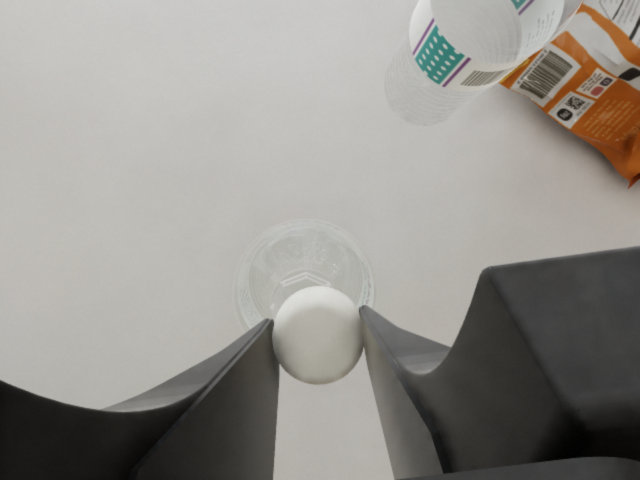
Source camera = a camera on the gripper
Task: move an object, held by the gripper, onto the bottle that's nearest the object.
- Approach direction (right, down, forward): [-0.03, -0.02, 1.00]
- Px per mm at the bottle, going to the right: 3.0
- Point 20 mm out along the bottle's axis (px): (305, 321)
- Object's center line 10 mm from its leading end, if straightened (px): (319, 337)
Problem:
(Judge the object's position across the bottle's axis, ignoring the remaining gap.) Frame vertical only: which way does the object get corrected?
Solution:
Toward the top
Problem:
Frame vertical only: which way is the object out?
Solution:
Toward the bottom
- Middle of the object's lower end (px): (318, 329)
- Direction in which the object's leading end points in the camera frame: [0.02, -0.10, 0.99]
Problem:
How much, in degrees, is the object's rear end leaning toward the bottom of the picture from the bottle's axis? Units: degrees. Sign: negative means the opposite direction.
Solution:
5
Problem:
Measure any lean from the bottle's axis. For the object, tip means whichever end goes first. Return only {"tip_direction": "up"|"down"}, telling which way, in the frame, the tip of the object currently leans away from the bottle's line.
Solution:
{"tip_direction": "up"}
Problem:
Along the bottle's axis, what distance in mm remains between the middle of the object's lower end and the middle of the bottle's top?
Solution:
Can't tell exactly from nearly end-on: probably 0 to 7 mm. A side view would settle it.
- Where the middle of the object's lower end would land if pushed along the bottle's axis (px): (318, 327)
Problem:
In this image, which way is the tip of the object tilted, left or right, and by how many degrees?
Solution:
Right, 2 degrees
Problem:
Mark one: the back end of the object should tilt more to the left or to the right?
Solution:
right
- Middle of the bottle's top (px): (305, 309)
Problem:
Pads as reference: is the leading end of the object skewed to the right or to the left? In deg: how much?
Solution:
0°
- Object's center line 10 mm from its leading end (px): (318, 339)
